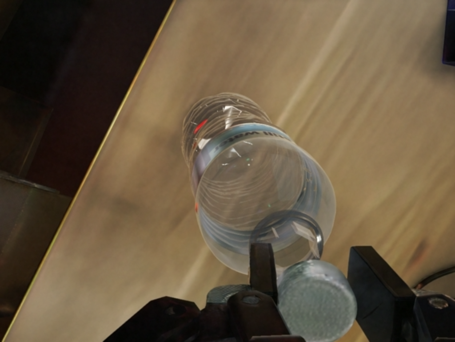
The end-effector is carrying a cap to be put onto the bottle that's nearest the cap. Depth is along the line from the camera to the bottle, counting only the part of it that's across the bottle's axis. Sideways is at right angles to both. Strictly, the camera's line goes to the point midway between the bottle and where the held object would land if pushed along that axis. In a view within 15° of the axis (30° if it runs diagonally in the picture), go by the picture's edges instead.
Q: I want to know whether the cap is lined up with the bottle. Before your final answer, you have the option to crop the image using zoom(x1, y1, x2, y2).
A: zoom(220, 162, 400, 342)
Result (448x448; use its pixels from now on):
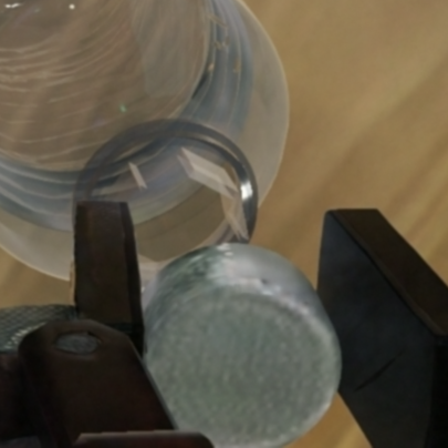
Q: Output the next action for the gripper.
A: Swing the cap's back end 6° right, pivoting on its leading end. Move the cap 3 mm towards the camera. Then guide it straight on.
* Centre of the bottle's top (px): (180, 235)
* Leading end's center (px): (226, 329)
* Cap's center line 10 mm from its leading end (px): (241, 375)
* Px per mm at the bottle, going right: 6.8
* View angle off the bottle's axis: 32°
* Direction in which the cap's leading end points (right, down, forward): [-0.03, -0.35, 0.94]
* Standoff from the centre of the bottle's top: 21 mm
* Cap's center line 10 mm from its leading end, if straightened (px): (249, 373)
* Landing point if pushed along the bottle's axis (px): (186, 251)
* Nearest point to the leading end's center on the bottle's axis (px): (219, 311)
